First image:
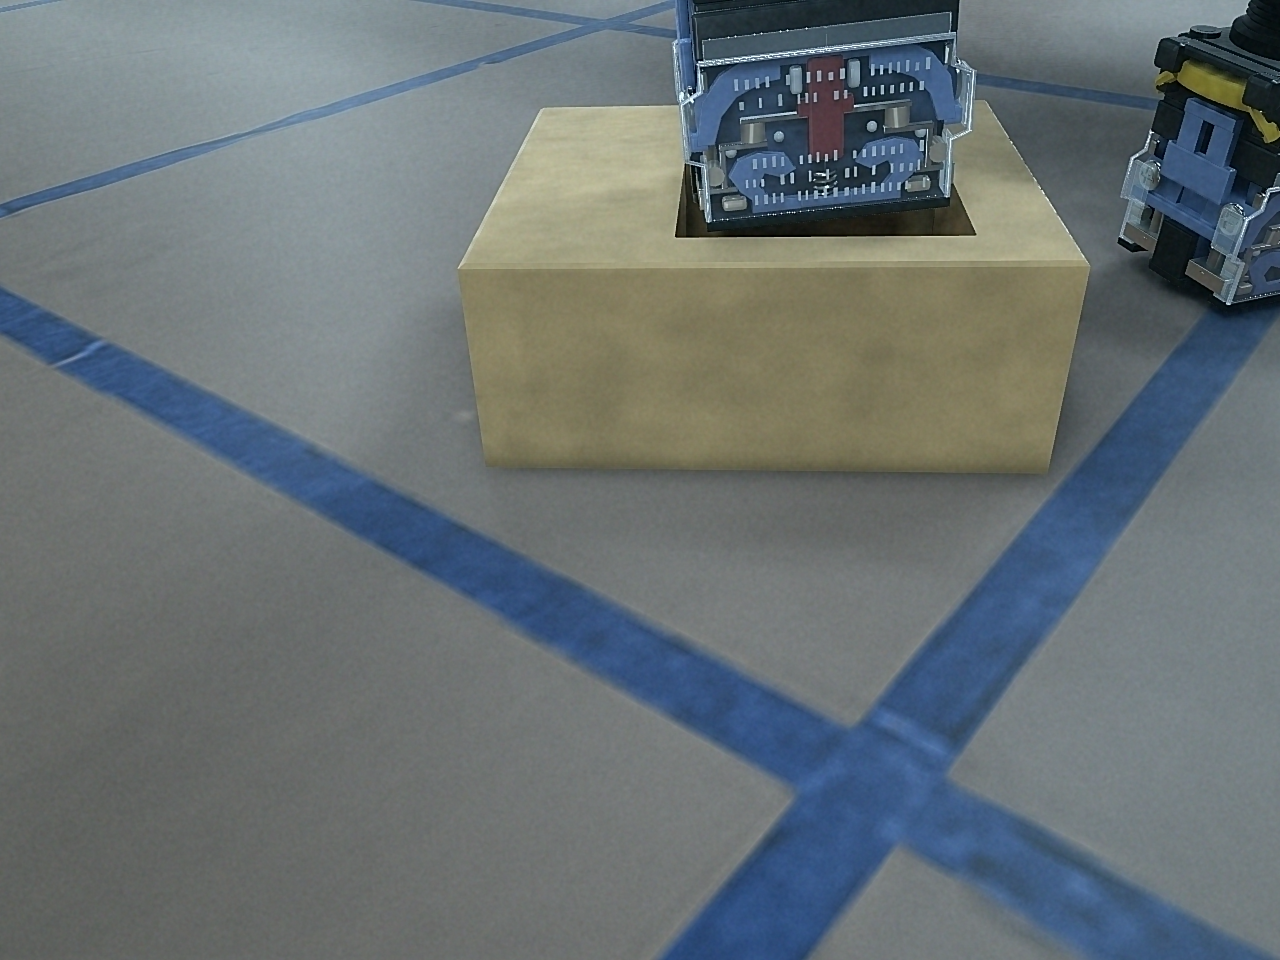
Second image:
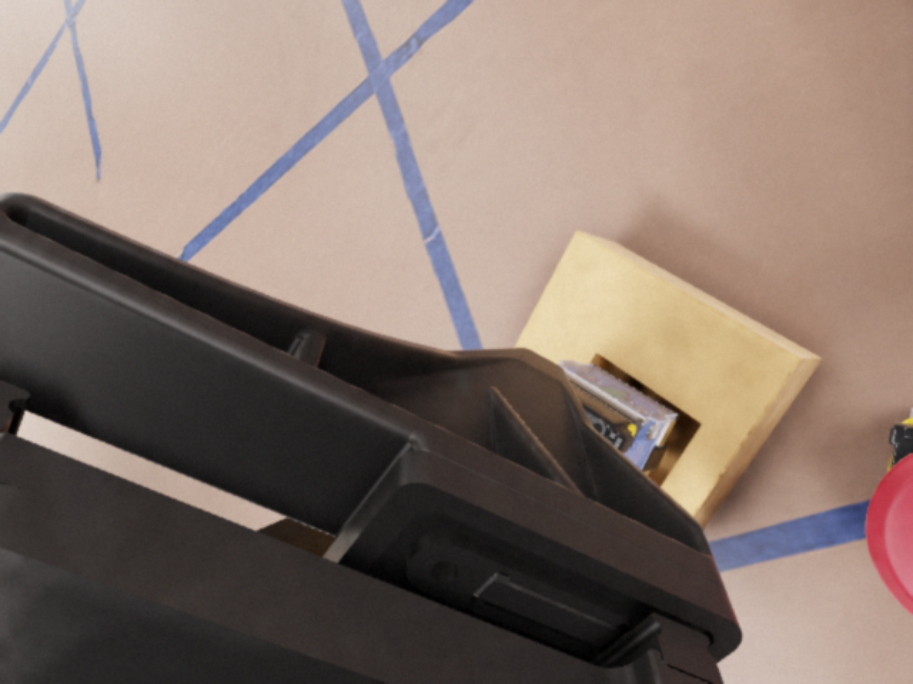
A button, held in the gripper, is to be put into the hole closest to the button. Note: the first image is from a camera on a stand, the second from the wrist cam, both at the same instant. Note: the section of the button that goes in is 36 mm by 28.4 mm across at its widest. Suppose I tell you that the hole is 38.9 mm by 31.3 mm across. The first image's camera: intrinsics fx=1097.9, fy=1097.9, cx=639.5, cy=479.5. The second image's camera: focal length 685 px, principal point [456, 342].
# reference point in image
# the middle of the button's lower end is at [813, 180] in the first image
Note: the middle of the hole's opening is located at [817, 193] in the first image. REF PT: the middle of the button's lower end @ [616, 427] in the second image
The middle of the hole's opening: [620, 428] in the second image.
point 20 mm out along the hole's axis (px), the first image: [825, 46]
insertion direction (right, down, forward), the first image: [0.04, 0.82, 0.57]
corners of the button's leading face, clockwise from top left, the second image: [591, 361], [684, 416], [642, 498], [556, 437]
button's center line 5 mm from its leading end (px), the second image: [607, 429]
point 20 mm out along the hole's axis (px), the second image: [591, 434]
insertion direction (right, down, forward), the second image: [0.60, 0.02, 0.80]
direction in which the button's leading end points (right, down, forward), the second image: [0.66, 0.02, 0.75]
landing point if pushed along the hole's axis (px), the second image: [618, 427]
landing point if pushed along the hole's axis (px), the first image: [812, 194]

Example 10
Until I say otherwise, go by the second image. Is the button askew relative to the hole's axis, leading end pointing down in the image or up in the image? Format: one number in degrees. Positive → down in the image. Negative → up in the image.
+1

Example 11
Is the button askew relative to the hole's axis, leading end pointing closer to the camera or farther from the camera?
closer

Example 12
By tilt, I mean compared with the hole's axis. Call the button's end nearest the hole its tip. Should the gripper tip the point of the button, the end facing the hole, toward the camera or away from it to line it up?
Away from it

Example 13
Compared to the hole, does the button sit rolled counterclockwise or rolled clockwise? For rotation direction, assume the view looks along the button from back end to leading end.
counterclockwise

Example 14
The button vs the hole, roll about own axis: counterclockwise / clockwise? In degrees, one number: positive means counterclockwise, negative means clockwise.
+5

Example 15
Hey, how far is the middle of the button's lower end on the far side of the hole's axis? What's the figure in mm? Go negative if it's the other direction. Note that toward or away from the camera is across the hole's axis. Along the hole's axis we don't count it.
+0.6

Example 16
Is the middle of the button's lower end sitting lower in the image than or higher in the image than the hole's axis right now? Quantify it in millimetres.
higher, 0.5 mm

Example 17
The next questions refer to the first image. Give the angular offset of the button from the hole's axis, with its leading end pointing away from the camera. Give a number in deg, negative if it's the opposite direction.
+2

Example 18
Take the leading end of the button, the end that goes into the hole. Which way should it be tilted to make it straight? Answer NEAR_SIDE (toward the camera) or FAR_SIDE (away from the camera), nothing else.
NEAR_SIDE

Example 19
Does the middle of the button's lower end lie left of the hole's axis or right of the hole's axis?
left

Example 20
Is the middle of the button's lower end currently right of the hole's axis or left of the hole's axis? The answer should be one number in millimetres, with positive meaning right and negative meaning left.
-0.7
